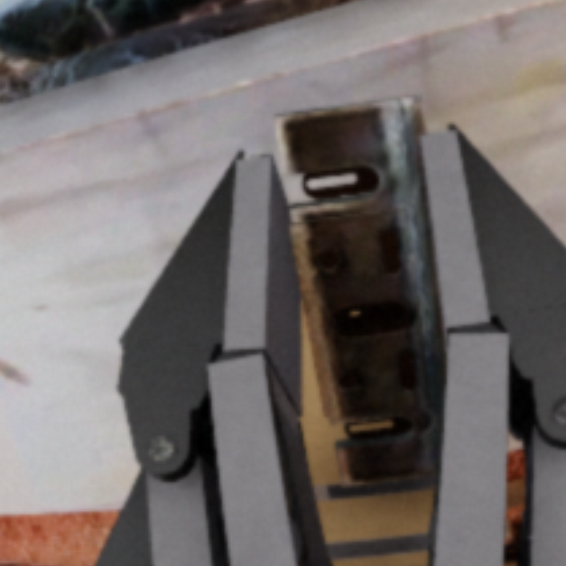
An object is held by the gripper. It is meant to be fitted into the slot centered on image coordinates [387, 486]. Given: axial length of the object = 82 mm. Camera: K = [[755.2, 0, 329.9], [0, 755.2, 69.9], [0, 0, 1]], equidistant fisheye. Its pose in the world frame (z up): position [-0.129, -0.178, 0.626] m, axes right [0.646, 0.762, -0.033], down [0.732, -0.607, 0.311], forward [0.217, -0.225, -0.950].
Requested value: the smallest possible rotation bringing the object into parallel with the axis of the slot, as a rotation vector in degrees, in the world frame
[5, 9, 0]
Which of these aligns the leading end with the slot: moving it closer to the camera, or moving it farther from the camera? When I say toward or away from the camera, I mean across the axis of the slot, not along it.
farther
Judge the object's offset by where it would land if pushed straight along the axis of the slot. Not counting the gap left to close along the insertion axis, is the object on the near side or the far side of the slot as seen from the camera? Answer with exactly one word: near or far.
near
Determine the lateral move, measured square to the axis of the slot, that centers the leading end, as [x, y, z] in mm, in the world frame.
[-2.2, -3.6, -5.0]
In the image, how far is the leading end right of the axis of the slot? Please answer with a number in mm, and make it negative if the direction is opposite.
3.8
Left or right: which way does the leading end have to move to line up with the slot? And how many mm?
3.8 mm left
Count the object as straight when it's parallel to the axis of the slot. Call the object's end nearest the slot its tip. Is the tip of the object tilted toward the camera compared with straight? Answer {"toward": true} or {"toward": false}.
{"toward": true}
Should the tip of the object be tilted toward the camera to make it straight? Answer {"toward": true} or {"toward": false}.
{"toward": false}
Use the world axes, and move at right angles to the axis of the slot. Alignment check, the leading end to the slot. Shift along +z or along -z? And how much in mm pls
5.0 mm -z
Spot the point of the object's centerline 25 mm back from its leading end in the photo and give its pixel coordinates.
(390, 381)
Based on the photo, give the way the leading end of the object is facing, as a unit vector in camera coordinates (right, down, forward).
[0.15, 0.98, 0.13]
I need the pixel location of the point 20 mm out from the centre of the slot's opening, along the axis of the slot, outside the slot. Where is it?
(377, 427)
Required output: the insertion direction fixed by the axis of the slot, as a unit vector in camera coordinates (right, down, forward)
[0.15, 0.94, 0.30]
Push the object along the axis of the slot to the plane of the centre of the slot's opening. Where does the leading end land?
(407, 501)
